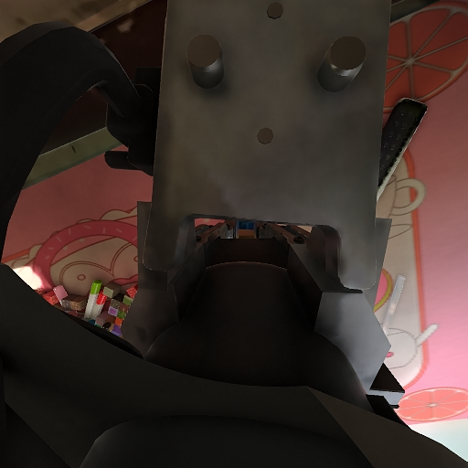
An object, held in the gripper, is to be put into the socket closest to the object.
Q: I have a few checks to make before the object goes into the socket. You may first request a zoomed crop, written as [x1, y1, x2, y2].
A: [190, 180, 290, 280]
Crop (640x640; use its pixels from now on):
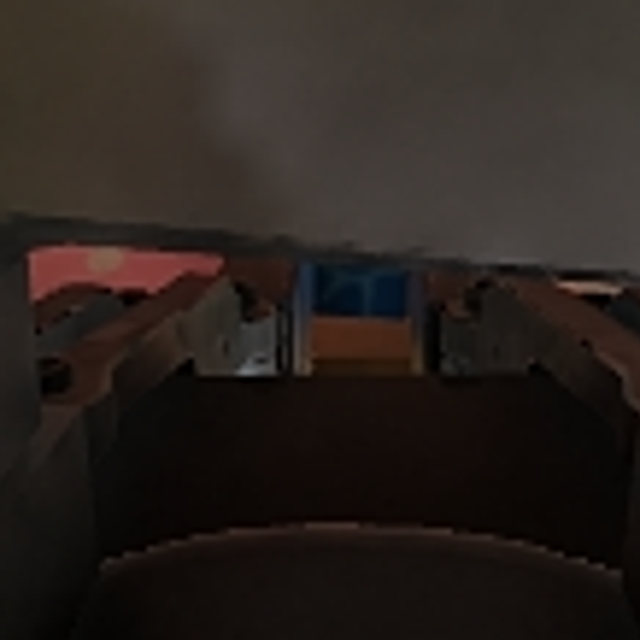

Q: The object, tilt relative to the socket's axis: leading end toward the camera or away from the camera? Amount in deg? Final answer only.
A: Away, 1°

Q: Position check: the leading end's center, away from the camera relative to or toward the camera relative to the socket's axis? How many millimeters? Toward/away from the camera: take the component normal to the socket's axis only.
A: Hard to tell from this view: somewhere between 15.0 mm toward and 5.0 mm away. A closer look or another angle would help.

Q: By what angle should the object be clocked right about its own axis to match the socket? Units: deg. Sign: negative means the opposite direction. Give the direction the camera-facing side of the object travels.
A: +18

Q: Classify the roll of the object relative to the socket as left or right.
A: Left

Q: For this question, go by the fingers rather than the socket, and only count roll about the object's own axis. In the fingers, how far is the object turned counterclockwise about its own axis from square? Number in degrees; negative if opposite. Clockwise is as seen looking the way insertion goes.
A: -17

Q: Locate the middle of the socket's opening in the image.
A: [365, 369]

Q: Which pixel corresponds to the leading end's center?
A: [368, 308]

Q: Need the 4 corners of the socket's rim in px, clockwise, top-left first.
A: [313, 357], [416, 357], [424, 384], [309, 384]

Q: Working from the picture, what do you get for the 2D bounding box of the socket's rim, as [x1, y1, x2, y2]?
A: [309, 357, 424, 384]

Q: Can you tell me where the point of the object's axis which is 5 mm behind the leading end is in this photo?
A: [368, 283]

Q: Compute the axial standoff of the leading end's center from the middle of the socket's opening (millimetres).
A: 13.6 mm

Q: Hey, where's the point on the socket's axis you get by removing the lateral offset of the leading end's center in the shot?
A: [365, 304]

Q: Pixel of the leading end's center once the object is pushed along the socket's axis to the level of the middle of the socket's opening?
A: [368, 375]
